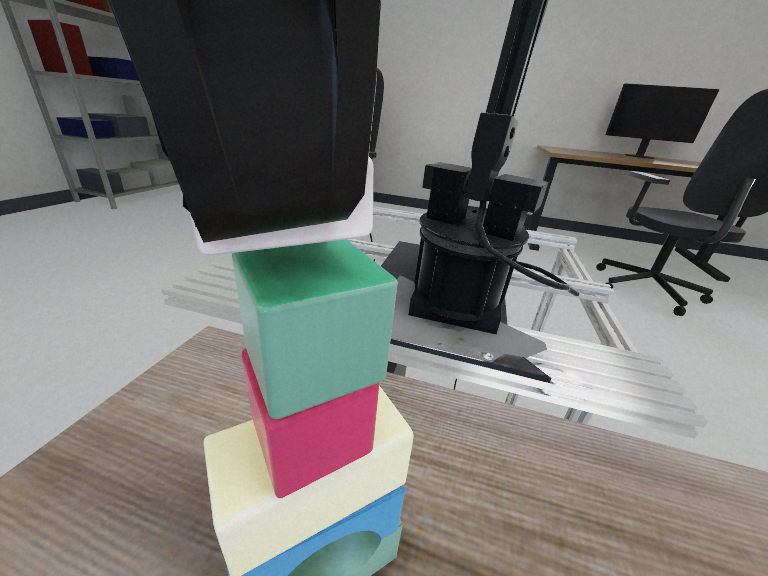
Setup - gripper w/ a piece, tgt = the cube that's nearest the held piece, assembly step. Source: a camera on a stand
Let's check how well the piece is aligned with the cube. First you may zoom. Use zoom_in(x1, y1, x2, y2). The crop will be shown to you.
zoom_in(100, 100, 480, 480)
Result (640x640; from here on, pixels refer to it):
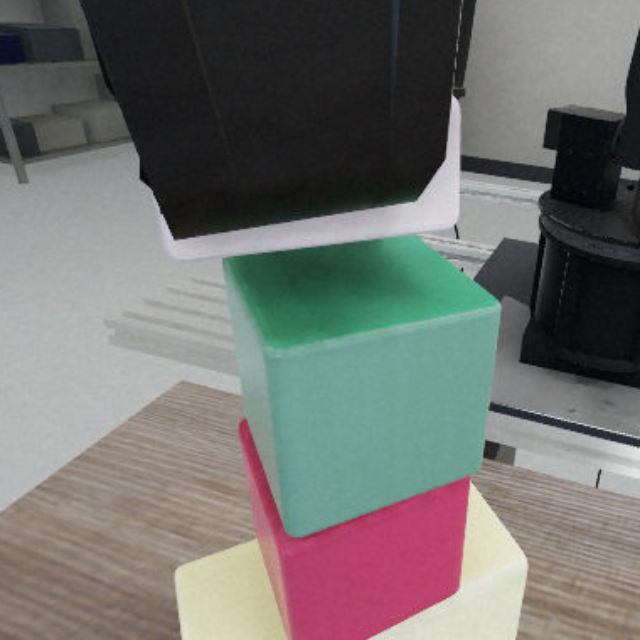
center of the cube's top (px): (356, 274)
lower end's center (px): (299, 218)
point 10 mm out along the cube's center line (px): (354, 202)
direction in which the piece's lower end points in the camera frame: [-0.02, 0.92, 0.39]
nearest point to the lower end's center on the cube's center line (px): (354, 218)
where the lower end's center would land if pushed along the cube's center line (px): (304, 275)
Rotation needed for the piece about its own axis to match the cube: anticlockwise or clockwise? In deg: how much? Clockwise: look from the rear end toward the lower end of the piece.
anticlockwise, 1°
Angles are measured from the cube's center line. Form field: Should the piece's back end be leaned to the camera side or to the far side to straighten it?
The back end should be leaned 6° to the camera side.
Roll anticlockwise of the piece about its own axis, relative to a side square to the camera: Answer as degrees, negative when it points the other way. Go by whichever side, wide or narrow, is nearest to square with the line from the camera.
12
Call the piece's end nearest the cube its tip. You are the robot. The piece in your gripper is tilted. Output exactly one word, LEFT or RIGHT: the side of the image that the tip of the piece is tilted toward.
RIGHT
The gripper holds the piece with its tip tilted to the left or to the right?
The tip is tilted to the right.
